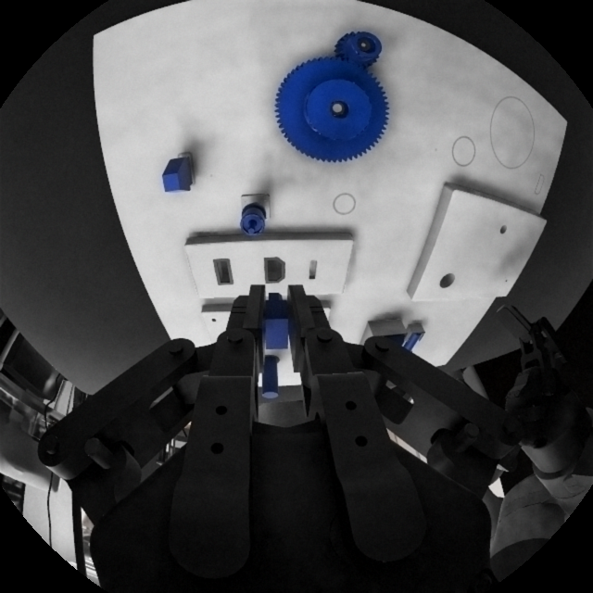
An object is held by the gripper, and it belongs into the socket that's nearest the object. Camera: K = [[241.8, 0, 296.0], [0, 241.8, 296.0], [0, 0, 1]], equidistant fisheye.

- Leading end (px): (275, 304)
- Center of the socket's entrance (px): (274, 270)
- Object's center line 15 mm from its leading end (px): (276, 321)
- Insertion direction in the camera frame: [-0.09, -0.68, 0.73]
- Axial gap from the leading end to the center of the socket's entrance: 37.5 mm
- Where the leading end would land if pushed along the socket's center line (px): (273, 266)
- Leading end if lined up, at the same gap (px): (276, 308)

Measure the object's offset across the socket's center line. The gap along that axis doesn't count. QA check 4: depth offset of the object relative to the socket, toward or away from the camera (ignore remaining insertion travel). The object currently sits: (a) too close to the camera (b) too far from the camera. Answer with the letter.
a

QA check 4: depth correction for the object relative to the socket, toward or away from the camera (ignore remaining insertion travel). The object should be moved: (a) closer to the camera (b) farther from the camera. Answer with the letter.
b

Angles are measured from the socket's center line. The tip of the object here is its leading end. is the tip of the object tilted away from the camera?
yes

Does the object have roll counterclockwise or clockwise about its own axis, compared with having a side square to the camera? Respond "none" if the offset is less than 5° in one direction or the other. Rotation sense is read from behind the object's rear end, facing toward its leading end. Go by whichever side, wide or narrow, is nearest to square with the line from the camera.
none
